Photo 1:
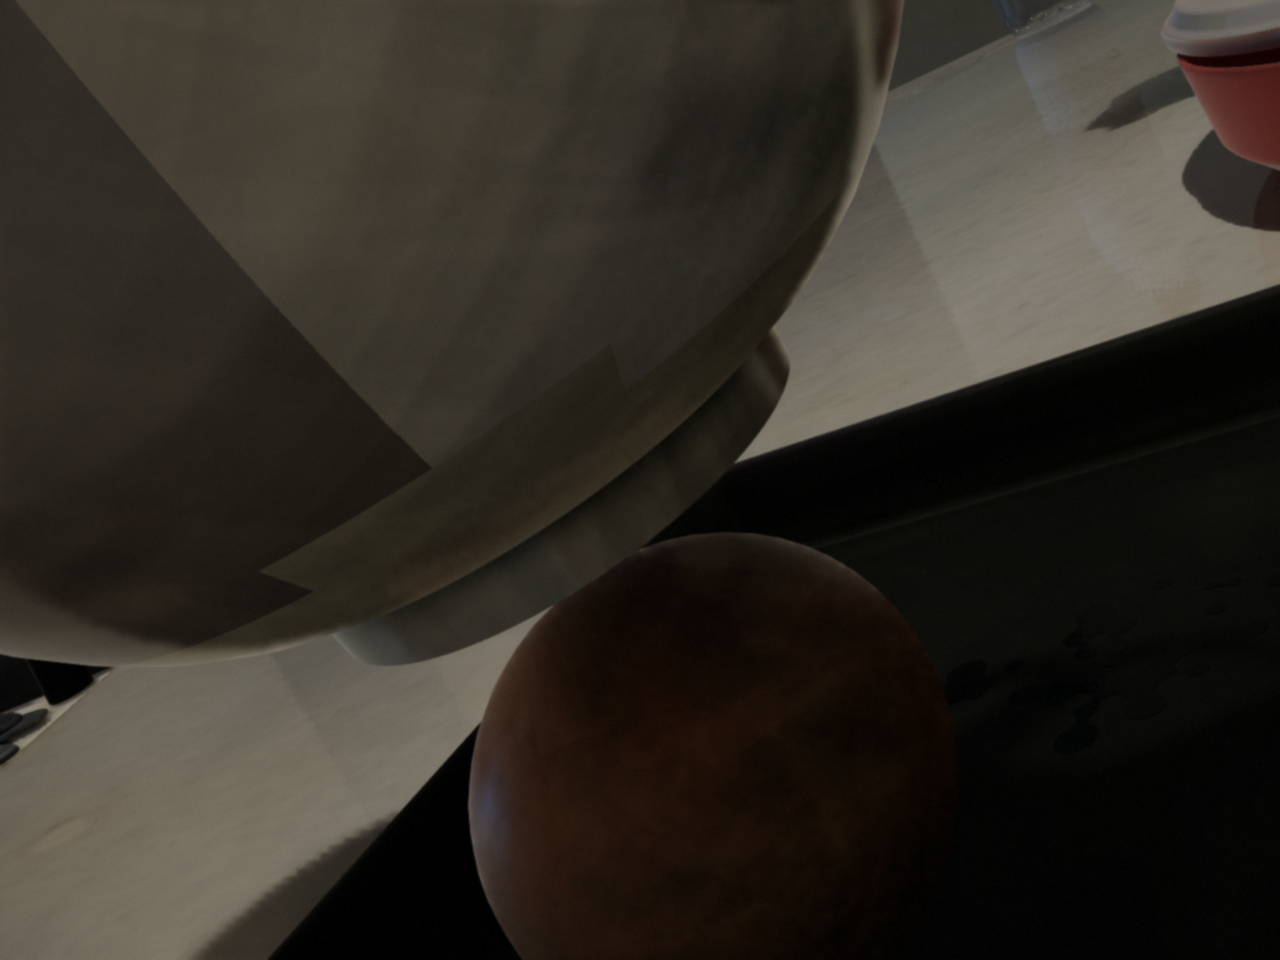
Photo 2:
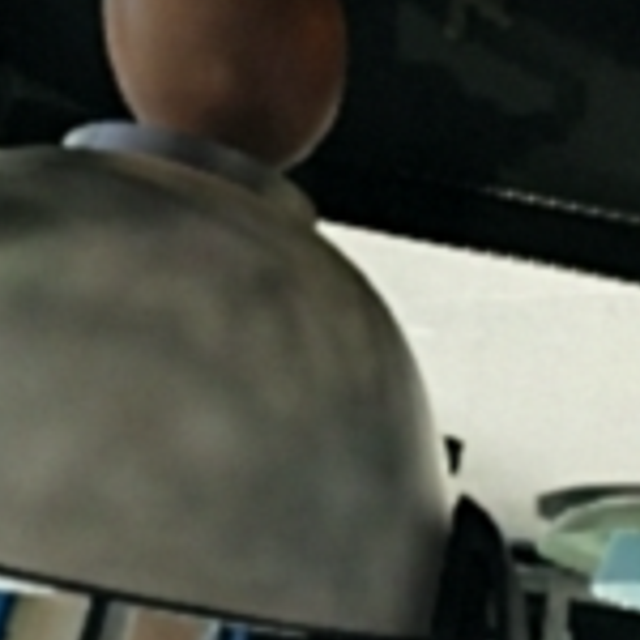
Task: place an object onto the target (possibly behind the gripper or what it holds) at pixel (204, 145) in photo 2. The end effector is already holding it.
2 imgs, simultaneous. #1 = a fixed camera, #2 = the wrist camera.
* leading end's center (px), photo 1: (560, 487)
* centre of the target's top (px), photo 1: (608, 585)
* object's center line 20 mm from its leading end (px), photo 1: (426, 296)
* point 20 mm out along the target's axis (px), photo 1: (502, 383)
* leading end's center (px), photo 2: (194, 193)
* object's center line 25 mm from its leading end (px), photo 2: (157, 327)
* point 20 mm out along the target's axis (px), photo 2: (176, 241)
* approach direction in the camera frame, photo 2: [0.19, -0.93, 0.31]
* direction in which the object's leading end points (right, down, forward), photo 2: [0.23, -0.96, 0.15]
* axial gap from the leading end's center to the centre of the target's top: 10 mm
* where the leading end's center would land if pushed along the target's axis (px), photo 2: (207, 147)
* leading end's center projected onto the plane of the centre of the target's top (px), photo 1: (612, 585)

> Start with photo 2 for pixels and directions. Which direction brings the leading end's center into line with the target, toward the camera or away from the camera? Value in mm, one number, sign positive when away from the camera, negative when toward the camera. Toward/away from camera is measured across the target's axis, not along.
0

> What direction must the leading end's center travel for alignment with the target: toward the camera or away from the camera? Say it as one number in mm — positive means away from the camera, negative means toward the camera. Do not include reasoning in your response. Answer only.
0

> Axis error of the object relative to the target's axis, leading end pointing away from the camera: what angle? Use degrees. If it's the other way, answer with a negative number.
-9.2

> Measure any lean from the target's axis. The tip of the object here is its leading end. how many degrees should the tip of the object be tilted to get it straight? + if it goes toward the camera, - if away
-9.2°
